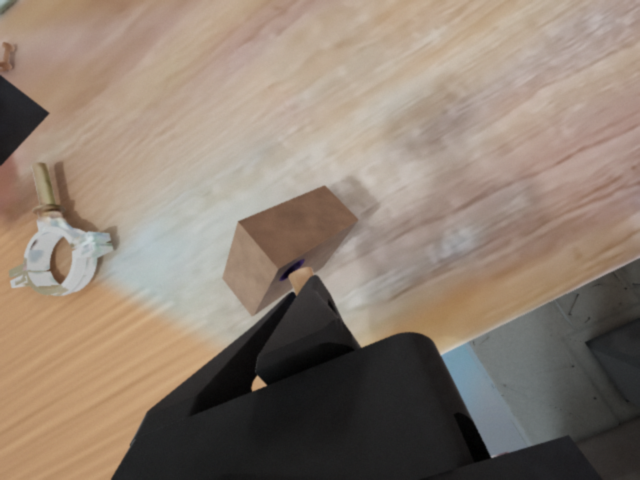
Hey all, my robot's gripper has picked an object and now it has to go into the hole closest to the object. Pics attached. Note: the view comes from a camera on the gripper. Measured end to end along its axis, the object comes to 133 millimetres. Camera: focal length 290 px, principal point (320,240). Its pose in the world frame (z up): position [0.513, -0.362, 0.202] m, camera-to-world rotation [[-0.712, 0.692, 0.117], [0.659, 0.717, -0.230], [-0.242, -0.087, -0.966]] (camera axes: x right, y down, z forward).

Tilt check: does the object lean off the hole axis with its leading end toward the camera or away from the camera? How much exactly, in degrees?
away, 3.6 degrees

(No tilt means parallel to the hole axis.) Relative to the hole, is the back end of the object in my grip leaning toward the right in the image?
No

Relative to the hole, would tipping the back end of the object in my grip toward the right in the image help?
Yes

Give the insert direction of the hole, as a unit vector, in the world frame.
[0.00, -1.00, 0.00]

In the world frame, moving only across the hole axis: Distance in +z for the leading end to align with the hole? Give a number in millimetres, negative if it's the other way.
-6.6

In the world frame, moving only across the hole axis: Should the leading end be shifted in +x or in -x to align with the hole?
+x

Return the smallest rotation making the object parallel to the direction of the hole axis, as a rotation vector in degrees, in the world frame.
[-8, 0, 18]

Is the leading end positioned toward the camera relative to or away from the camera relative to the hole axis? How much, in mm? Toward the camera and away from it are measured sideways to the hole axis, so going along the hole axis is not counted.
Unclear from this view: probably between 16.0 mm toward and 5.0 mm toward. A closer look or another angle would help.

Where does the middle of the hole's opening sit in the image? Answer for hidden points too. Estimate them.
(292,270)

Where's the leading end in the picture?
(300,272)

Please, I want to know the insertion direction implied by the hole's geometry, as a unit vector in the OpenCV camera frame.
[-0.66, -0.72, 0.23]

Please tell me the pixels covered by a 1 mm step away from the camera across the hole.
0.4

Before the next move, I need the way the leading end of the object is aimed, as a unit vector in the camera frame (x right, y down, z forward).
[-0.36, -0.88, 0.32]

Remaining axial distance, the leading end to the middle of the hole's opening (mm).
4.9 mm

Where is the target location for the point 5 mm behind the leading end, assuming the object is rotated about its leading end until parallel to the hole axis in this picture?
(306,279)

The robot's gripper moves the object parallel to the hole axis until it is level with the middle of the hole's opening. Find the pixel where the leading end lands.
(293,264)
